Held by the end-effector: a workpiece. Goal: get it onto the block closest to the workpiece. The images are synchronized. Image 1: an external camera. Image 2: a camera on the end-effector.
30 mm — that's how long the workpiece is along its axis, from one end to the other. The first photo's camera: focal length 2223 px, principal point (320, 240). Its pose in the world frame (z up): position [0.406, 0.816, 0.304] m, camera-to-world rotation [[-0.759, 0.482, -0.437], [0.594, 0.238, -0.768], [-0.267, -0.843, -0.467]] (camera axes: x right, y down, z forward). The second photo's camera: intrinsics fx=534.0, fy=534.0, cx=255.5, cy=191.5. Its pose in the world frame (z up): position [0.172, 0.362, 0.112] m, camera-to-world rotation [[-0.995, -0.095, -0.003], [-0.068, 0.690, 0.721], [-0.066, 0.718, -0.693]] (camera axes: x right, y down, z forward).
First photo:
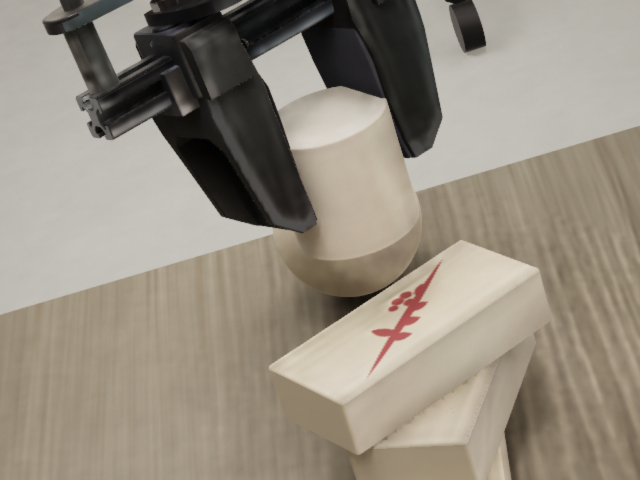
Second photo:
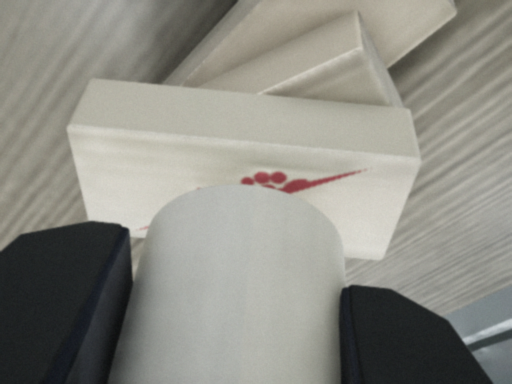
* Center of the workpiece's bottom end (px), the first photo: (358, 227)
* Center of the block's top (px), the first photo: (404, 316)
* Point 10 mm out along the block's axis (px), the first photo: (393, 280)
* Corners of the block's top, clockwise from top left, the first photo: (265, 366), (460, 238), (541, 267), (341, 403)
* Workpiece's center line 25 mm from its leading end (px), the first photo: (329, 134)
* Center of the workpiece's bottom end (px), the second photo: (244, 252)
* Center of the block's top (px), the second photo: (240, 201)
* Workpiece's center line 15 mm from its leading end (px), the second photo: (235, 345)
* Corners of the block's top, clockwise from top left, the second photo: (63, 125), (424, 160), (383, 262), (90, 234)
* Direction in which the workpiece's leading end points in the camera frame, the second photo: [0.06, -0.71, 0.70]
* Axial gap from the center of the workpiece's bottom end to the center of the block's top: 20.4 mm
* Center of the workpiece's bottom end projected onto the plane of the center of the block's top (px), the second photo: (253, 159)
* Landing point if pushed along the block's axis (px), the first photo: (381, 300)

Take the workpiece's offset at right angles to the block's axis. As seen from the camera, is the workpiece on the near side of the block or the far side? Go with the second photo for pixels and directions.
near

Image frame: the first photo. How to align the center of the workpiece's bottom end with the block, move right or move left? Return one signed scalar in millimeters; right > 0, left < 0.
+4.0

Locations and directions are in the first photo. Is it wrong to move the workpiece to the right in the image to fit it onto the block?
No
